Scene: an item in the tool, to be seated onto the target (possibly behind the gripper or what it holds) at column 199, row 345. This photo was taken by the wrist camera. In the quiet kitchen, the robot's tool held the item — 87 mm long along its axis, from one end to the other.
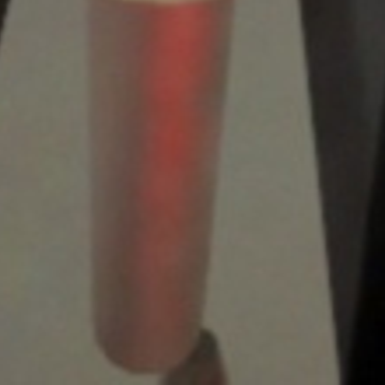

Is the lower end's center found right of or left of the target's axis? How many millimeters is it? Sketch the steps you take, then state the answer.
Lower end at (148, 318), target at (199, 345)
Gap along the axis ≈ 2.0 mm
Pushed straight on, it lands at (147, 327)
Its miss has a component of 53.0 px left
Scale that way ≈ 9.11 px/mm
Offset = 53.0 / 9.11 = 5.8 mm
Final answer: 5.8 mm left

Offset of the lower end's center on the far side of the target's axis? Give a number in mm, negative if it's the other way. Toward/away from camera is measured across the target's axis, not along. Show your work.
Lower end at (148, 318), target at (199, 345)
Gap along the axis ≈ 2.0 mm
Pushed straight on, it lands at (147, 327)
Its miss has a component of 14.5 px away from the camera
Scale that way ≈ 9.13 px/mm
Offset = 14.5 / 9.13 = 1.6 mm
Final answer: 1.6

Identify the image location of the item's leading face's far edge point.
(153, 264)

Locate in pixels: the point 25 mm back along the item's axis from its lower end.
(153, 192)

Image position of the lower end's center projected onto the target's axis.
(200, 336)
